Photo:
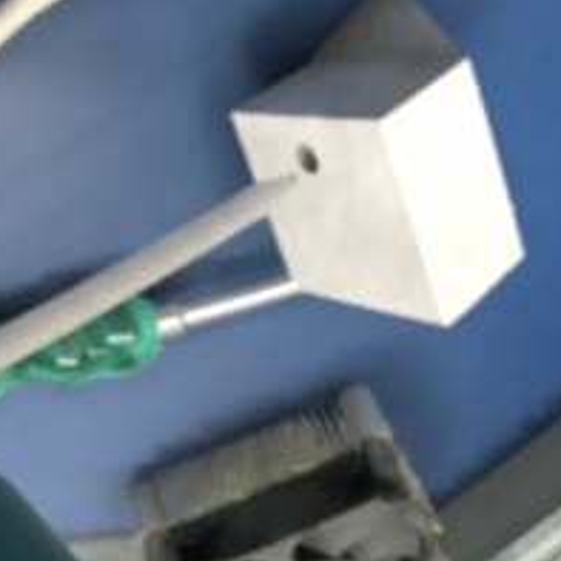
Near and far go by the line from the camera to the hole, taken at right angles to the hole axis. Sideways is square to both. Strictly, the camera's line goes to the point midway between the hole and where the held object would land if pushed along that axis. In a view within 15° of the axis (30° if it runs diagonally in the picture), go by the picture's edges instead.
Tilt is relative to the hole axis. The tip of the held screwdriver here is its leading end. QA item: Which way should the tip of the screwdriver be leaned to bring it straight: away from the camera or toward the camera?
The tip should be leaned 7° toward the camera.

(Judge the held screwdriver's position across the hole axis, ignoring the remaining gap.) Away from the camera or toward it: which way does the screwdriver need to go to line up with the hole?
away

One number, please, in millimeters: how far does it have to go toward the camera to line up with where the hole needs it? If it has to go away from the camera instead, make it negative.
-5.0 mm
